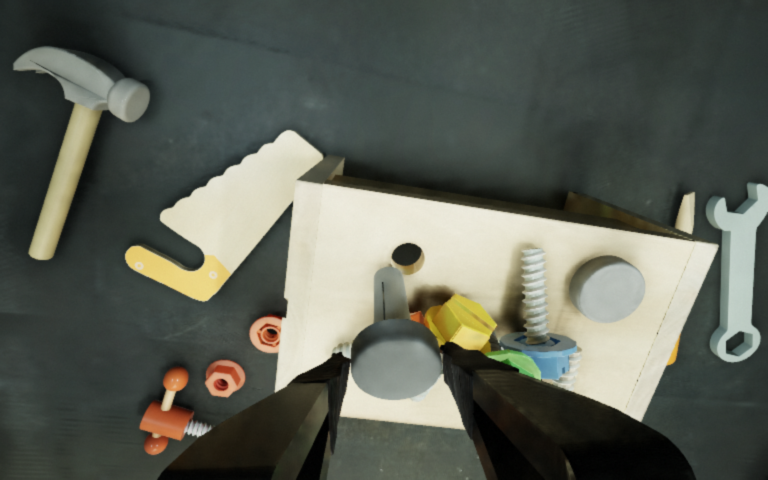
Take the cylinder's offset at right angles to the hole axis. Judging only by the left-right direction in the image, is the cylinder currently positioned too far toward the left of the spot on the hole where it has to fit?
Yes

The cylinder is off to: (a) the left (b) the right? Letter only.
a

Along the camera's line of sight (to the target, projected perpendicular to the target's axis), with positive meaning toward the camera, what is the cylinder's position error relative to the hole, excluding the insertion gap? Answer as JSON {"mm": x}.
{"mm": -5.8}

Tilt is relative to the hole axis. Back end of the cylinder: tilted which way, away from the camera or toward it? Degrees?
Away from the camera, 13.0°
